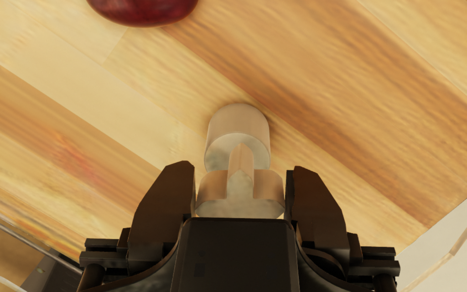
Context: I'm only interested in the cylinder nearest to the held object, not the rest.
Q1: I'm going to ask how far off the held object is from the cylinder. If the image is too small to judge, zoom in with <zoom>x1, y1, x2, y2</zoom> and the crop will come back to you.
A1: <zoom>200, 70, 360, 230</zoom>
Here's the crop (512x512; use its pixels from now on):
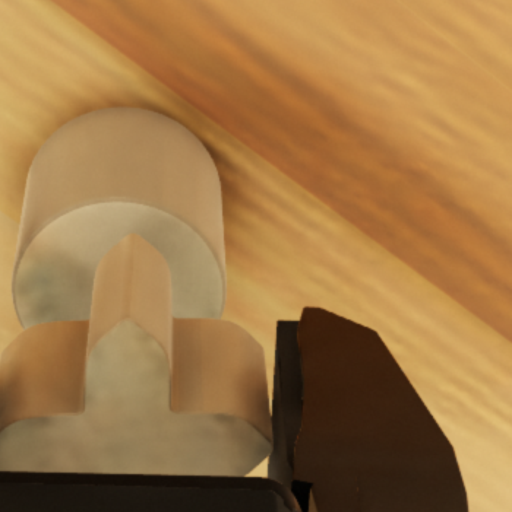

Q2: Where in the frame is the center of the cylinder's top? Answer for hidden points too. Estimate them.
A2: (118, 294)

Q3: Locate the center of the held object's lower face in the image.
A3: (131, 353)

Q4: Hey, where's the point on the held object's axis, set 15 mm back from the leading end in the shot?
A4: (128, 410)

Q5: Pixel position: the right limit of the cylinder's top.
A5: (227, 298)

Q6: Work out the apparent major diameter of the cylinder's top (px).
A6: 216

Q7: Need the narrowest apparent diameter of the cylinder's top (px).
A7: 185

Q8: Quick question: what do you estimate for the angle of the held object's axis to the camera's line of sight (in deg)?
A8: 27.3

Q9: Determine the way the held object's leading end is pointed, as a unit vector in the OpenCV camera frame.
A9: [0.04, -0.40, 0.92]

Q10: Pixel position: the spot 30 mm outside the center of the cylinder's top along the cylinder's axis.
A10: (112, 422)

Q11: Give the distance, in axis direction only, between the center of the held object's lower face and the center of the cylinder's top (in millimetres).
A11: 13.6

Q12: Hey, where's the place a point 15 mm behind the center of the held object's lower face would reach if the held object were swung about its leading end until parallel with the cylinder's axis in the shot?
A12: (129, 420)

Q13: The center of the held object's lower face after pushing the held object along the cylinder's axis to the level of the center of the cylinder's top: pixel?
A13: (133, 298)

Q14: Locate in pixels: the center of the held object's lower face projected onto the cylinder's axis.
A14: (116, 348)

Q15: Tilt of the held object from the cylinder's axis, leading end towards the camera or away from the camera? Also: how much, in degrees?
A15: 5.1° away

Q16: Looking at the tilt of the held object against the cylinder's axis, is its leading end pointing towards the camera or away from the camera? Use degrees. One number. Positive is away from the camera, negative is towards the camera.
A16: 5.1

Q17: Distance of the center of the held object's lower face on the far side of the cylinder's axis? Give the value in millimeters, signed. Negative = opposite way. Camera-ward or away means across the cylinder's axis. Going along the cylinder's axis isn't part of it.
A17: 0.6

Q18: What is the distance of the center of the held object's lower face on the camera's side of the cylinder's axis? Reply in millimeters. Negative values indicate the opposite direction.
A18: -0.6

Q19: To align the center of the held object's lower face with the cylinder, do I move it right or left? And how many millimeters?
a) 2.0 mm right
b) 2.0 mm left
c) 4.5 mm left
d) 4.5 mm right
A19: b

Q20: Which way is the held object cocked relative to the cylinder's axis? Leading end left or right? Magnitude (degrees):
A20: 0.6° right
